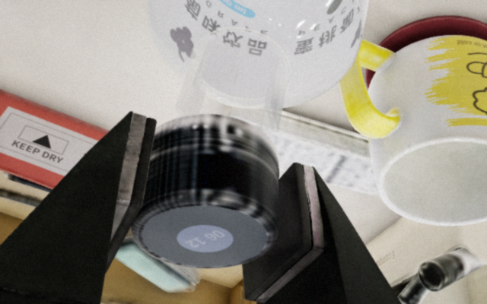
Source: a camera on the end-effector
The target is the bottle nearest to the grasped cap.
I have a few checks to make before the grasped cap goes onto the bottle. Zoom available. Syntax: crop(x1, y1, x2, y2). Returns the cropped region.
crop(90, 10, 380, 300)
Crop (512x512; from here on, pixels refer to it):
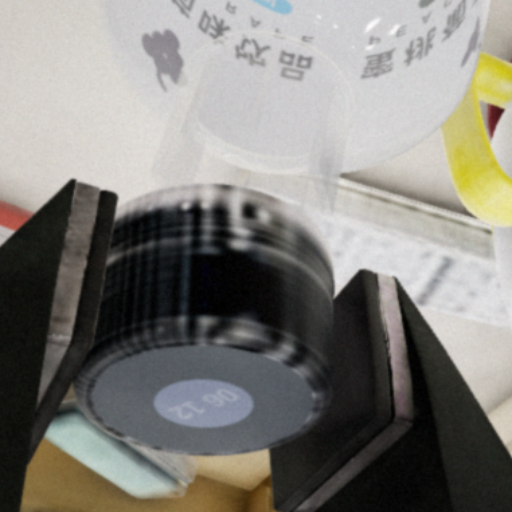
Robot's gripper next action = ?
Tilt the grasped cap's rear end 10° left, pivoting on its leading end. Move the grasped cap 1 mm right and 2 mm away from the camera. Then push it straight on.
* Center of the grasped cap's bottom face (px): [209, 264]
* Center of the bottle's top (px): [240, 194]
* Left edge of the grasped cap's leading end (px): [84, 249]
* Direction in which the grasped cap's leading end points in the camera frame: [-0.01, -0.78, 0.62]
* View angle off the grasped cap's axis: 53°
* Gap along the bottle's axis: 15 mm
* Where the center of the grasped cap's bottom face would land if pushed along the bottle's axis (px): [232, 184]
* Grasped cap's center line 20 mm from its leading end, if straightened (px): [171, 397]
